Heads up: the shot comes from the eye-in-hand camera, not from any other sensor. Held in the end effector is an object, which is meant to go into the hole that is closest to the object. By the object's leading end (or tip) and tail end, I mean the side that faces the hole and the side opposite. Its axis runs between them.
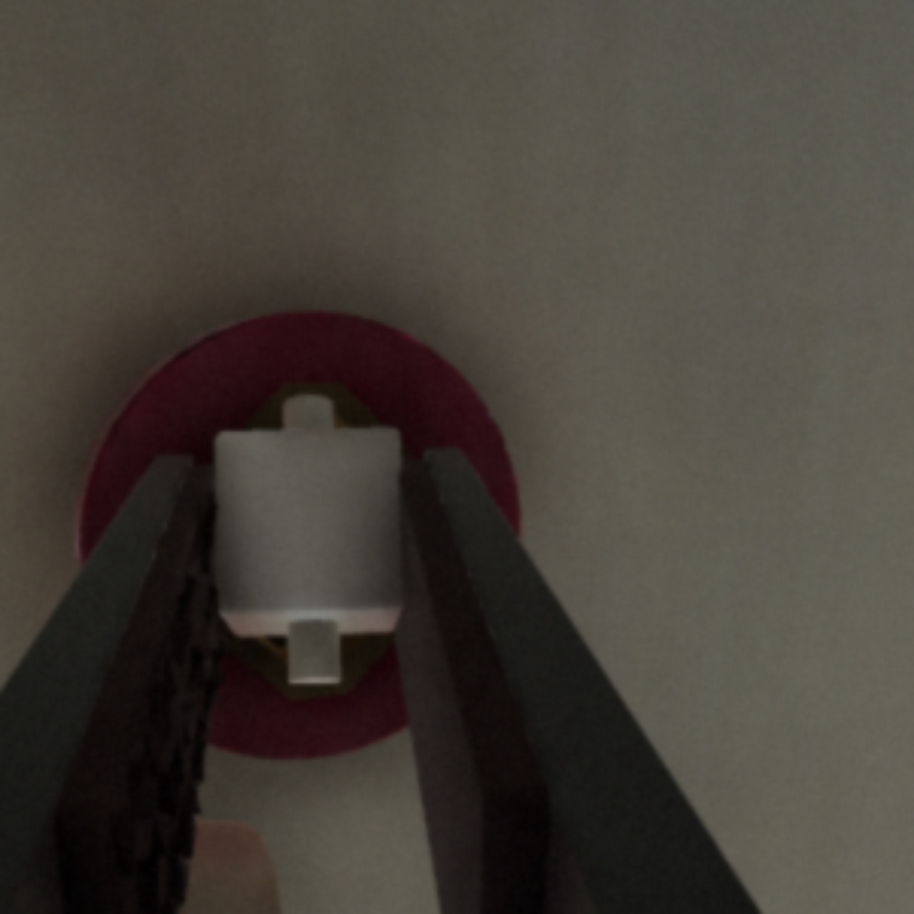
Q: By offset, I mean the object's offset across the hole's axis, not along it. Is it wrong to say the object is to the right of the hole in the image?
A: Yes

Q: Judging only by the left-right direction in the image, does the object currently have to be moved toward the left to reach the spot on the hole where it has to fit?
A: No

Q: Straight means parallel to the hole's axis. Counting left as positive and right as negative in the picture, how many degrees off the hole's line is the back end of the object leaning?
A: 14°

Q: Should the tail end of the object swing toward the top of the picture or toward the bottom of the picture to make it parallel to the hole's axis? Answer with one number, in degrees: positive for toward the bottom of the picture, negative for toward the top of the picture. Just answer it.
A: 24

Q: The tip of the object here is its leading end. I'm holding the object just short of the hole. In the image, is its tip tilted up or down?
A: Down

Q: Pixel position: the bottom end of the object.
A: [312, 556]

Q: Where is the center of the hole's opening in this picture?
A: [315, 544]

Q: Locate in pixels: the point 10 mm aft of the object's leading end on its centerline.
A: [310, 534]

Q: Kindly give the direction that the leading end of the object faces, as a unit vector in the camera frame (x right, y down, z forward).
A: [-0.01, 0.24, 0.97]

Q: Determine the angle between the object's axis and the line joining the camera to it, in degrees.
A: 12

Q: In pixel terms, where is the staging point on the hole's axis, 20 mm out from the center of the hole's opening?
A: [370, 582]

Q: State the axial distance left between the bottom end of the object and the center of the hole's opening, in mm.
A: 7

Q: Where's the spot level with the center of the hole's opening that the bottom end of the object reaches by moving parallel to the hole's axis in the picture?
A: [296, 544]

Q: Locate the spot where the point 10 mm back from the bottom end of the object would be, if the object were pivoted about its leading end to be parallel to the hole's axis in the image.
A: [339, 575]
